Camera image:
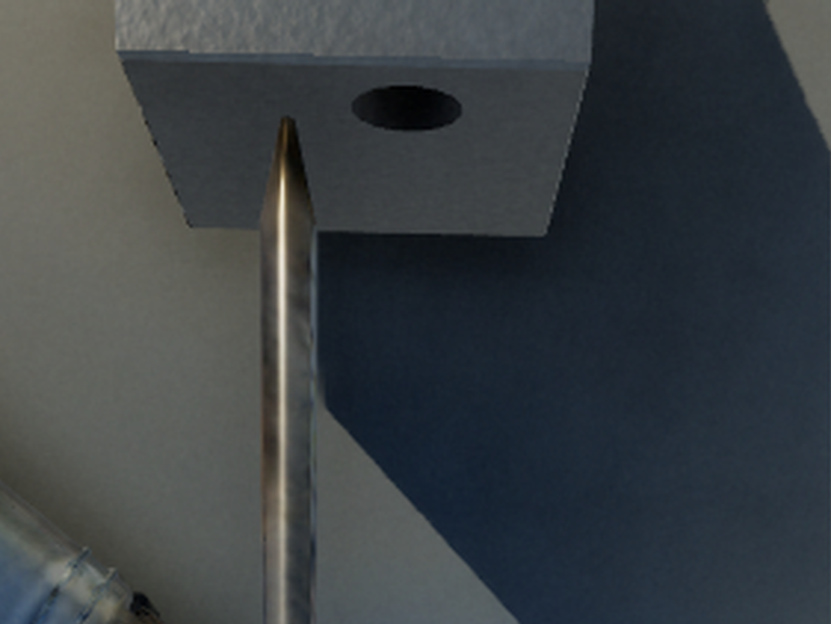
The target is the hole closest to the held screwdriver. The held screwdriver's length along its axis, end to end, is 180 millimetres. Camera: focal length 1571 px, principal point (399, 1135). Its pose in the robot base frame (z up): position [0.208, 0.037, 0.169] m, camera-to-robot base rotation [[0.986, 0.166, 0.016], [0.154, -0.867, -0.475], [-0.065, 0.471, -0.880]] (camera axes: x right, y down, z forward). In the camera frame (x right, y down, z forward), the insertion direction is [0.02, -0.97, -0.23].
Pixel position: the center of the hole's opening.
(406, 109)
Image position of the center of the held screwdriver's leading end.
(287, 119)
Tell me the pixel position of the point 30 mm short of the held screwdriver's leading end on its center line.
(286, 515)
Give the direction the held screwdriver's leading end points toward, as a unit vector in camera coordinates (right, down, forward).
[0.02, -0.98, -0.21]
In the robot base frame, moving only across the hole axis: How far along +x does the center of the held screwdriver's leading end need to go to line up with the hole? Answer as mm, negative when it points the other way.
9.4
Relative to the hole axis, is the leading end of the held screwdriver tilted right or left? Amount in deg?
0°
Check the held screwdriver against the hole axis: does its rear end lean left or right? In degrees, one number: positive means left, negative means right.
0
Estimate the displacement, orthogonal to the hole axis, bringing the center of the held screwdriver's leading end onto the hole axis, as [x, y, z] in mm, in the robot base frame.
[9.4, 0.4, -3.6]
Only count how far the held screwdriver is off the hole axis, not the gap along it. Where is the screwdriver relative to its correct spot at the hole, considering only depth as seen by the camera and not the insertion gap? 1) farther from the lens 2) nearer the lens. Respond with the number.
2
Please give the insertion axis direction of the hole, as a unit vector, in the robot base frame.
[-0.14, 0.96, -0.25]
